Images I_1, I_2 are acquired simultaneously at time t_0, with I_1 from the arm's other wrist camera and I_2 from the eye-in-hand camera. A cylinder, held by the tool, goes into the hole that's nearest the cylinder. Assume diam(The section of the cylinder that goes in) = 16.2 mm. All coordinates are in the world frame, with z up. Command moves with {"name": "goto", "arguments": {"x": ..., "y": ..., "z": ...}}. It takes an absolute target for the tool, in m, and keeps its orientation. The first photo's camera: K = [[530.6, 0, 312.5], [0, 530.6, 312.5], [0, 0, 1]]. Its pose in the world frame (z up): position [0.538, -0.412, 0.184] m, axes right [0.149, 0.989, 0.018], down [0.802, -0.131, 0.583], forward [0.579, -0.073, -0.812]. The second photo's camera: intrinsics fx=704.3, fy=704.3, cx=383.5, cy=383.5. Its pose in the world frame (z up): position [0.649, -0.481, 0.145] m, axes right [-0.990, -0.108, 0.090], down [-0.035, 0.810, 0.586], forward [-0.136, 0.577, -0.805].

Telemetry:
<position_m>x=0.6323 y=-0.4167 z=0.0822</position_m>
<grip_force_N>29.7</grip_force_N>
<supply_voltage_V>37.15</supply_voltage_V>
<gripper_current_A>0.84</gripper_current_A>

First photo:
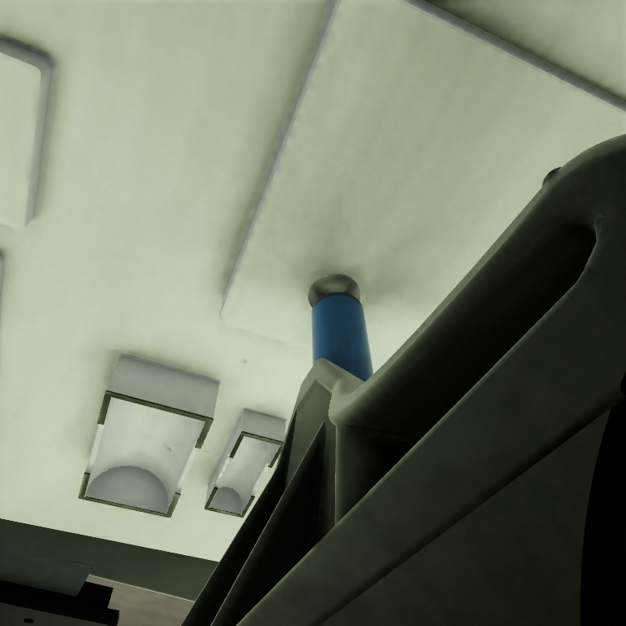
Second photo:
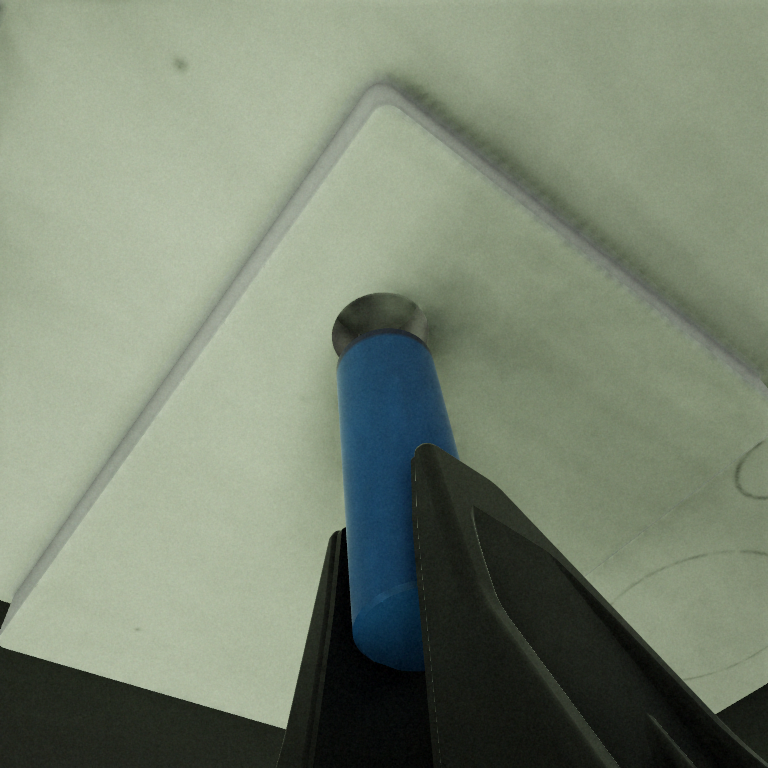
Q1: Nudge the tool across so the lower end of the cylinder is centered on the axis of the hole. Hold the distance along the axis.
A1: {"name": "goto", "arguments": {"x": 0.6323, "y": -0.4172, "z": 0.0822}}
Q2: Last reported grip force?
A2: 29.7 N
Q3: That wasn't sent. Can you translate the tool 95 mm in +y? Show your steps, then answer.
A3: Now at x=0.6323 y=-0.4167 z=0.0822
Move by x=0.0000 y=0.0950 z=0.0000
x: 0.6323 + 0.0000 = 0.6323
y: -0.4167 + 0.0950 = -0.3217
z: 0.0822 + 0.0000 = 0.0822
=> {"name": "goto", "arguments": {"x": 0.6323, "y": -0.3217, "z": 0.0822}}
